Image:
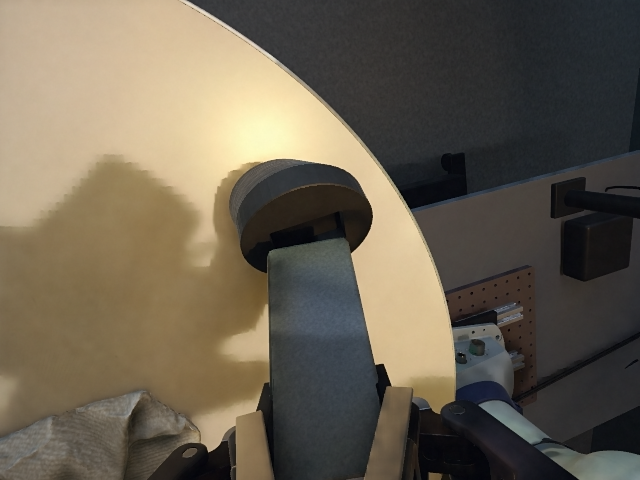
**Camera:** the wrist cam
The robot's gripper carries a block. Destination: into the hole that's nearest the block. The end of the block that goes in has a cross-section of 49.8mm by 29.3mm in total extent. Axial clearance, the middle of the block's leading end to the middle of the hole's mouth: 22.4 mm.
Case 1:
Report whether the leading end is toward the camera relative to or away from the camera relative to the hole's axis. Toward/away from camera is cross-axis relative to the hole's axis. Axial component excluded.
toward
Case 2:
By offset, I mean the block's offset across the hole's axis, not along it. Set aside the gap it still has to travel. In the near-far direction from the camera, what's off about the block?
It's too near the camera.
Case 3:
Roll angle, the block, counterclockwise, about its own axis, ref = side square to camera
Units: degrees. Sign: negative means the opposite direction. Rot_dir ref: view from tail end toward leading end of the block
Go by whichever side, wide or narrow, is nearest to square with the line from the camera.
+4
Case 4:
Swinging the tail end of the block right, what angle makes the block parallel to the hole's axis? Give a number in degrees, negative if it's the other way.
+9
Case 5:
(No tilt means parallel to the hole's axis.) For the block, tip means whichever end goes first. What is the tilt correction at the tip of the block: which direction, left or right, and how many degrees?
Left, 9°
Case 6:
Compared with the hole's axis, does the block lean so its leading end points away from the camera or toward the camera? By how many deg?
away, 7°
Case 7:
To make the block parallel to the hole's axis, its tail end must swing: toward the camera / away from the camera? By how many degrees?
away, 7°
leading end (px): (310, 256)
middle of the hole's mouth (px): (309, 236)
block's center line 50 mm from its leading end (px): (318, 325)
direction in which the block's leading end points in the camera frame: [-0.11, -0.72, 0.69]
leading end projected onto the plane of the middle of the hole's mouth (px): (301, 231)
